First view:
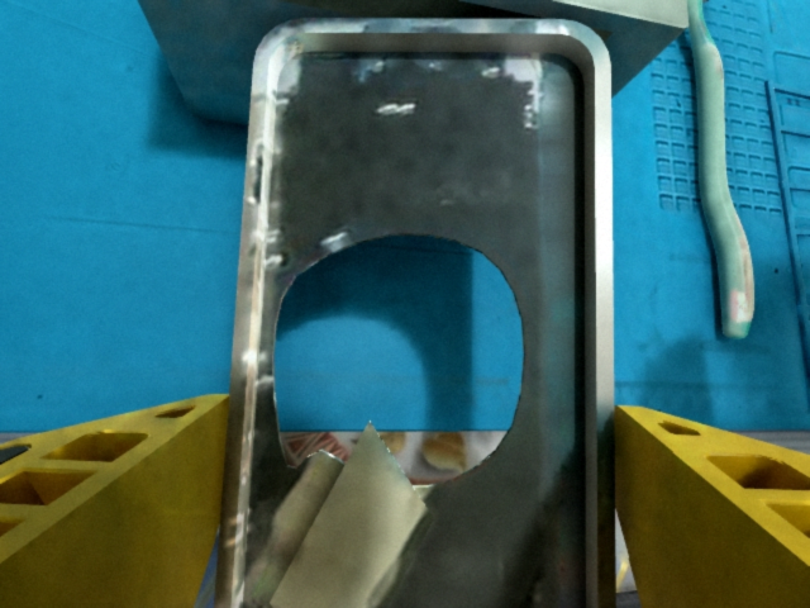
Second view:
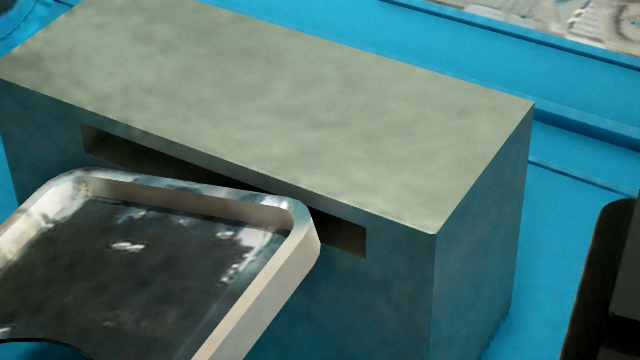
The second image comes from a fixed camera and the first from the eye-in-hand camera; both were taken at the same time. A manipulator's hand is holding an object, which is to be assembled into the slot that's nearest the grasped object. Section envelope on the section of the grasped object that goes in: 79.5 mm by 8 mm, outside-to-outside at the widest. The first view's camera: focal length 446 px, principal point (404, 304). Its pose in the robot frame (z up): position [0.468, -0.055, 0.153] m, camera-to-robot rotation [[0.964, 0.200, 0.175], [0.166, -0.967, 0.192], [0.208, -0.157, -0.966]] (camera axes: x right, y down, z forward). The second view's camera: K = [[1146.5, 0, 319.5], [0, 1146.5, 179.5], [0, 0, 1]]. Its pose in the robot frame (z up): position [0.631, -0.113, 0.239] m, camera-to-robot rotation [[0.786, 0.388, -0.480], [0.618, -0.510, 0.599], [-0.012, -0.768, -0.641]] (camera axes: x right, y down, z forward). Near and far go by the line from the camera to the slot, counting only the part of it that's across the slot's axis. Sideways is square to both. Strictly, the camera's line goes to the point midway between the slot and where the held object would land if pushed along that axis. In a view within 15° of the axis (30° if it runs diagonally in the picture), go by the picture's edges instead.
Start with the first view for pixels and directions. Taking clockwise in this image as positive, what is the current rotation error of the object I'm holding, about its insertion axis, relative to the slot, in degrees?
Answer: -13.5°
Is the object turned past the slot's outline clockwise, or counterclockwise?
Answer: counterclockwise
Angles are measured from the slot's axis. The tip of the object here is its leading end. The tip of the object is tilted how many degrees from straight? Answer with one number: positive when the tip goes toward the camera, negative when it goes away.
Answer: +4.1°
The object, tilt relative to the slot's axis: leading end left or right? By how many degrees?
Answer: 0.2° right
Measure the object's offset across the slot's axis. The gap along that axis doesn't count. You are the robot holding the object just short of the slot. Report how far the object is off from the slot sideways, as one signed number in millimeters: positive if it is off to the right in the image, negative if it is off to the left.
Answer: -3.7 mm
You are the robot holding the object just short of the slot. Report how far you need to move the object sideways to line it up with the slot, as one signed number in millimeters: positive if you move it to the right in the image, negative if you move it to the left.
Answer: +3.7 mm
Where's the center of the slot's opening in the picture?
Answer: (446, 15)
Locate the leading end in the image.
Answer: (430, 31)
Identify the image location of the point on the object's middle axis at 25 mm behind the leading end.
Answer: (426, 133)
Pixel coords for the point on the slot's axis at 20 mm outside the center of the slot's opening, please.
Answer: (444, 93)
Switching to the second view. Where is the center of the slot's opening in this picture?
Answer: (215, 186)
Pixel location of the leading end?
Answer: (192, 194)
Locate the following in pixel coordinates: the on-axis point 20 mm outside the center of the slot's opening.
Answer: (164, 236)
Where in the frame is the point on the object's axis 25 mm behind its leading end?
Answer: (129, 264)
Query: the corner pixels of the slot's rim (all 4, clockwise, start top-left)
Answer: (78, 121), (366, 227), (366, 259), (84, 151)
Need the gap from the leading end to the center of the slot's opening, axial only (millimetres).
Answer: 4.2
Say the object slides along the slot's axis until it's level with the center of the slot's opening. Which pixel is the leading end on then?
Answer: (202, 184)
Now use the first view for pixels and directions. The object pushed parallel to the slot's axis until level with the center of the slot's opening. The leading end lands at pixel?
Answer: (430, 15)
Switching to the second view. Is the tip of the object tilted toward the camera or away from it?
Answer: toward
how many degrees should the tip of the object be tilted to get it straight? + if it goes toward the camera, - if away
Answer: -2.7°
